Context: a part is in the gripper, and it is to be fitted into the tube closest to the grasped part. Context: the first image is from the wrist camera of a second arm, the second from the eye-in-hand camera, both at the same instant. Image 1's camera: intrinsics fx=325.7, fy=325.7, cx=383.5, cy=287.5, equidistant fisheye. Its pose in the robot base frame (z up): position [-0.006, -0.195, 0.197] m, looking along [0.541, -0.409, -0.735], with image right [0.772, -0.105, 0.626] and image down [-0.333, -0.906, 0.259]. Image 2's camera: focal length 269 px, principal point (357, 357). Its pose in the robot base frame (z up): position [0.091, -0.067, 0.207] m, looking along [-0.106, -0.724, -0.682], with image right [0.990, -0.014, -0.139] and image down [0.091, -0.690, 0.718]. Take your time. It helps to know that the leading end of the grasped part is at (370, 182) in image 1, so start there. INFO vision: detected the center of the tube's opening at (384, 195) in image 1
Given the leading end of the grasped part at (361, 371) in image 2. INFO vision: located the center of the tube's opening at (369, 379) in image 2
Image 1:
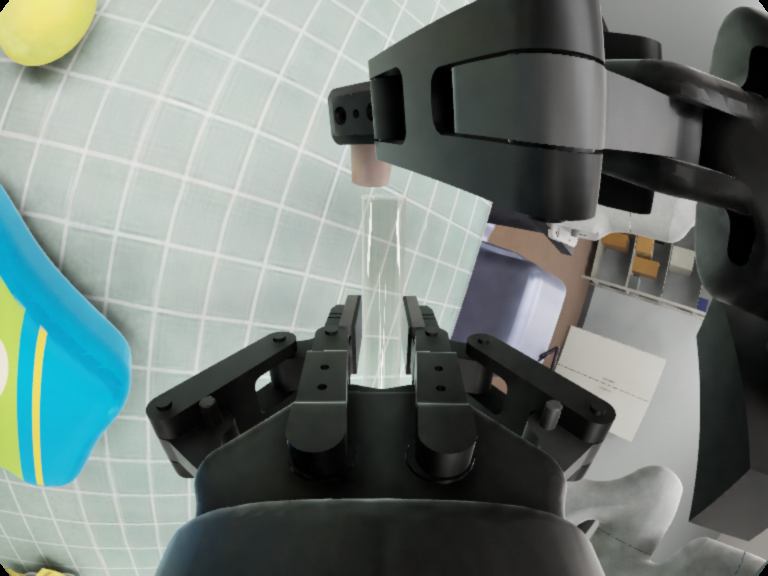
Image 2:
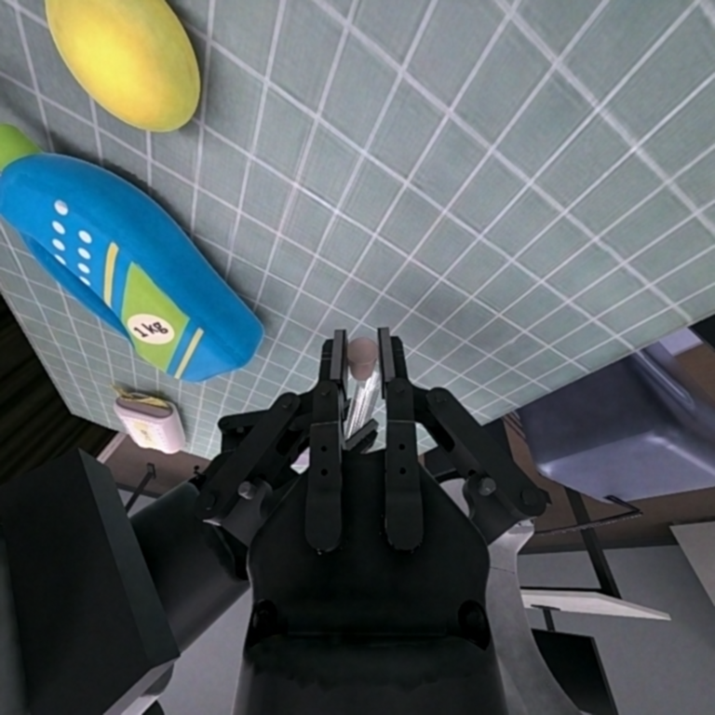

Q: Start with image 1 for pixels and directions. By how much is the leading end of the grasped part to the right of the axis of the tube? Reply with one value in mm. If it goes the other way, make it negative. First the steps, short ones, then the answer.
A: Leading end at (370, 182), tube at (384, 195)
Gap along the axis ≈ 5.5 mm
Pushed straight in, it lands at (370, 195)
Its miss has a component of 13.9 px left
Scale that way ≈ 2.36 px/mm
Offset = 13.9 / 2.36 = 5.9 mm
Answer: -5.9
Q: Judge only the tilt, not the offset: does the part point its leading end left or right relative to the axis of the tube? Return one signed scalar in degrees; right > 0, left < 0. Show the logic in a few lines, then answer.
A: Leading end at (370, 182)
10 mm back along its center line: (371, 159)
If it were straight, that would be at (370, 159)
The difference has a component of 1.3 px right
At about 2.44 px/mm, that's 1.3 / 2.44 = 0.5 mm
Its rear end leans asin(0.5 / 10) = 3° that way, so its leading end points left
Answer: -3
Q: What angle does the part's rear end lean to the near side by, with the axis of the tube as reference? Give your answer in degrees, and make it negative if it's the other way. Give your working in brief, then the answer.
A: If it were straight, the part would be seen about 89° from end-on
It's seen about 76° from end-on
Its rear end leans 89 - 76 = 13° to the near side, so its leading end points to the far side
Answer: 13
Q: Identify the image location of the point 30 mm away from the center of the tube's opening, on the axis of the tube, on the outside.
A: (385, 126)
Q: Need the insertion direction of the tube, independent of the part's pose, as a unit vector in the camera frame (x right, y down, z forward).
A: [-0.01, 0.94, 0.33]
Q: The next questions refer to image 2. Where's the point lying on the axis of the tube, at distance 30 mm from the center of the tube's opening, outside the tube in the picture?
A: (377, 350)
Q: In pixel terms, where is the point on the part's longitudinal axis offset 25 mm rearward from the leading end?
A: (362, 352)
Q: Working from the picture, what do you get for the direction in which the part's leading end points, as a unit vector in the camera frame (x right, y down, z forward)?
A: [0.00, 0.51, 0.86]
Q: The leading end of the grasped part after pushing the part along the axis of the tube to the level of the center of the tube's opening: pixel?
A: (360, 376)
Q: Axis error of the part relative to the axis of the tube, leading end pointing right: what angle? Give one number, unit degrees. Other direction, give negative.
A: 5
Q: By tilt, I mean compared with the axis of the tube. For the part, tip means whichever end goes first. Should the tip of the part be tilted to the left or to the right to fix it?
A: The tip should be tilted to the left.
